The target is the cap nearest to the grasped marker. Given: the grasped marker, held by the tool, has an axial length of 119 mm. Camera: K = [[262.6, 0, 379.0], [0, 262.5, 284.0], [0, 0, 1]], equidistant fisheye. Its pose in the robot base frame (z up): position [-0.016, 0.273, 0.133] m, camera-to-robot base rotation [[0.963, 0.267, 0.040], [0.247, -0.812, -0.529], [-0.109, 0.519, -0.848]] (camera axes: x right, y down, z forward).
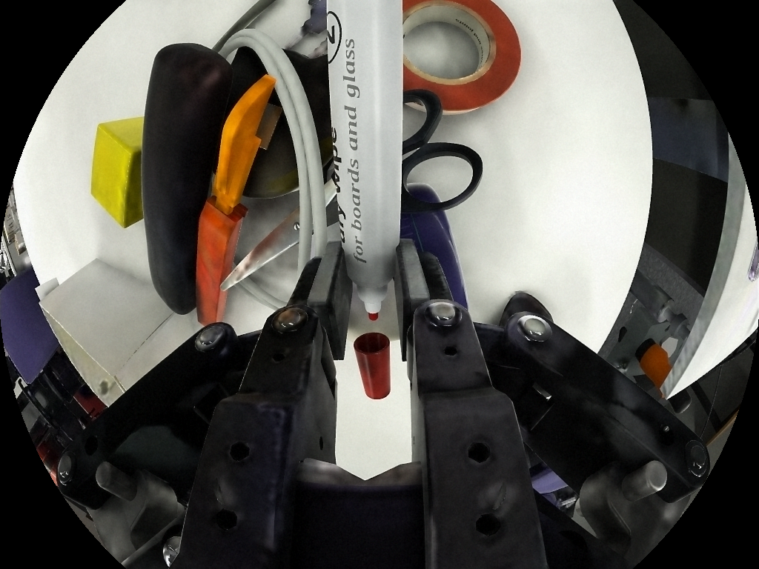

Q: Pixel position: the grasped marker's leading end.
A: [373, 318]
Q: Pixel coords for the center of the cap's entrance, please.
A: [371, 342]
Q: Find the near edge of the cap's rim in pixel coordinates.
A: [372, 352]
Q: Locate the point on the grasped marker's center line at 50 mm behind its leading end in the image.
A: [369, 204]
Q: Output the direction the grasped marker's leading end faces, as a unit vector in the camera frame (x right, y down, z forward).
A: [0.01, 0.77, 0.64]
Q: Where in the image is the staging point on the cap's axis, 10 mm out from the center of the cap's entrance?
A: [368, 321]
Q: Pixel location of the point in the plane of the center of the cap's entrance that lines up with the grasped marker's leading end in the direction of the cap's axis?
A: [375, 331]
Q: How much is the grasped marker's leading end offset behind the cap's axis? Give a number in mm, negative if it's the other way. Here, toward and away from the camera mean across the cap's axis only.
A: 7.3
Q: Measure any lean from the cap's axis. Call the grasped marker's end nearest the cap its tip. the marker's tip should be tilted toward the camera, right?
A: yes
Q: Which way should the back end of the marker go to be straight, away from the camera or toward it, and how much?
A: Away from the camera, 15 degrees.
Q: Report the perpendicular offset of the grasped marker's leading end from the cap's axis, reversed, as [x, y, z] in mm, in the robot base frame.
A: [-0.7, 0.6, 7.5]
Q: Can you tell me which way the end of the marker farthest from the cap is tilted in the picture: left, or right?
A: Right
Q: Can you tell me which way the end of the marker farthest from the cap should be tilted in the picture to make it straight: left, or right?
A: Left
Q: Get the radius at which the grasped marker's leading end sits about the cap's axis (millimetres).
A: 7.5 mm
